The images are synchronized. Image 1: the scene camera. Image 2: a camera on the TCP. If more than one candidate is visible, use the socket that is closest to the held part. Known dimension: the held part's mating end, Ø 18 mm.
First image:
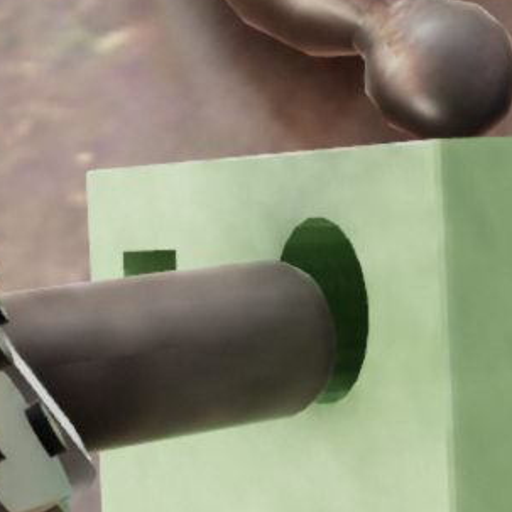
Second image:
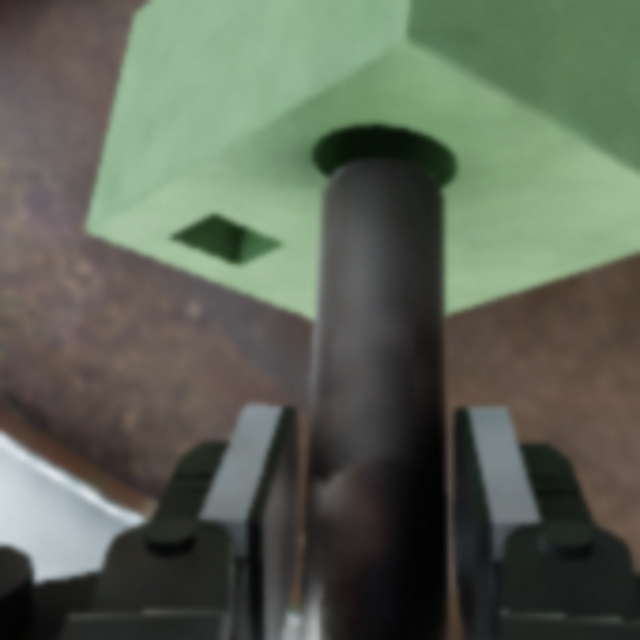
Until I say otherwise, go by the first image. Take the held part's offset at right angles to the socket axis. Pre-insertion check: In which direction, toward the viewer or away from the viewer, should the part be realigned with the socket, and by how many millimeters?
Toward the viewer, 3.4 mm
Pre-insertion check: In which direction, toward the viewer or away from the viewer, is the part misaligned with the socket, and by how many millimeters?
Away from the viewer, 3.4 mm
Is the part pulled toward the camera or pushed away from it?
pushed
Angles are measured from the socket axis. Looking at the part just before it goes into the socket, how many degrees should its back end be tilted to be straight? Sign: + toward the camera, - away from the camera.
-2°
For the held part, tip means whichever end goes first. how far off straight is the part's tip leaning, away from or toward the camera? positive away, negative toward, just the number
+2°
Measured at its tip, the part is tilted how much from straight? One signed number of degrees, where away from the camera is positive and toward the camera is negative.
+2°
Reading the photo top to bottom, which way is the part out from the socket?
Toward the bottom
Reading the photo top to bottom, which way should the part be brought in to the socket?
Toward the top
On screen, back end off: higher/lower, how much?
Lower, 4°
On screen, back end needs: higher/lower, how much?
Higher, 4°
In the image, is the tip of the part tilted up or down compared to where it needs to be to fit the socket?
up
